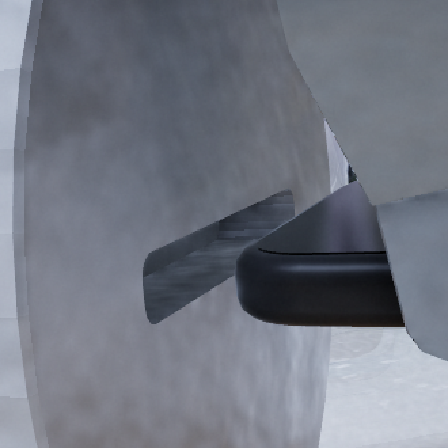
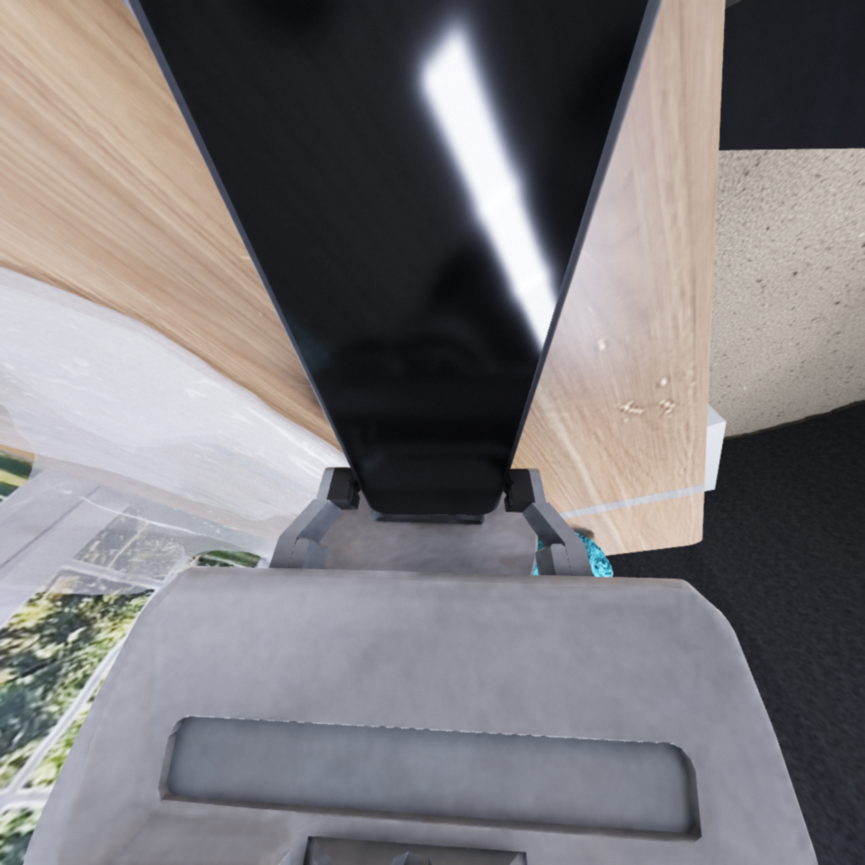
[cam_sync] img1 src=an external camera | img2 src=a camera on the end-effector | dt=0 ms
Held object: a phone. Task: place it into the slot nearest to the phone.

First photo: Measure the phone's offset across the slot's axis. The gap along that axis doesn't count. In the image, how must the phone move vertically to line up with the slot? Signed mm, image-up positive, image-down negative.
-0.7 mm

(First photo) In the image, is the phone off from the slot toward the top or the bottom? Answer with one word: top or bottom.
top

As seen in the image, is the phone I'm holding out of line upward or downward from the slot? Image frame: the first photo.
upward

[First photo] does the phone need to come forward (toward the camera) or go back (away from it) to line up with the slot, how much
back, 6.0 mm

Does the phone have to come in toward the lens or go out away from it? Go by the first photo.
out

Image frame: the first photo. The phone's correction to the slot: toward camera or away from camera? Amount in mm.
Away from camera, 6.0 mm.
